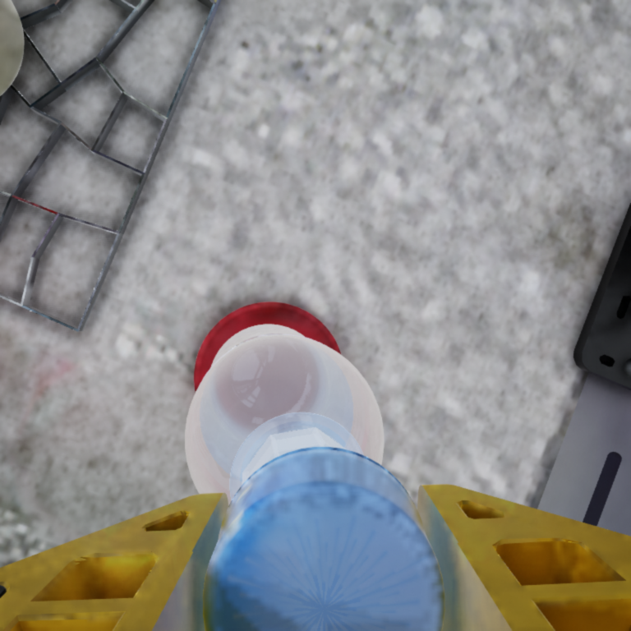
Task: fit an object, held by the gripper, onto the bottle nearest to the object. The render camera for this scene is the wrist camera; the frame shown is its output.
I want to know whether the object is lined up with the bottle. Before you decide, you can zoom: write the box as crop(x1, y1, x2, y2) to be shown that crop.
crop(110, 241, 500, 631)
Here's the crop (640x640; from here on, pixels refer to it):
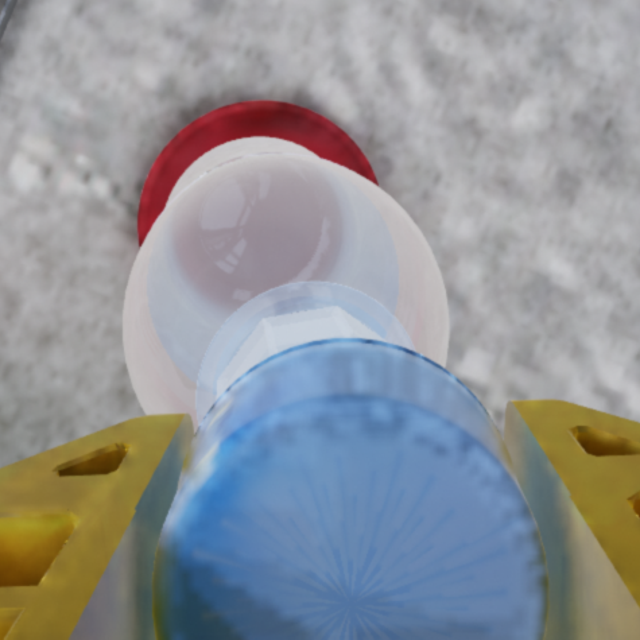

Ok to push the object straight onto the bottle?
Not yet. Swing the object's rear end 7 degrees right and 3 degrees farther from the camera, pivoting on its leading end. Move the object 1.8 mm farther from the camera. Then slide it straight on.
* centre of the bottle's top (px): (325, 443)
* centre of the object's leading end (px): (347, 501)
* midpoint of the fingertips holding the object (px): (345, 445)
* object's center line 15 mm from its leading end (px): (349, 578)
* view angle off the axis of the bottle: 21 degrees
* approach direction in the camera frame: [-0.12, -0.01, 0.99]
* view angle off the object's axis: 22 degrees
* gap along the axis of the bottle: 20.8 mm
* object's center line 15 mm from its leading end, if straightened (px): (372, 580)
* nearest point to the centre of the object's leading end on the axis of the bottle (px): (349, 520)
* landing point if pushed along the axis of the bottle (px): (323, 428)
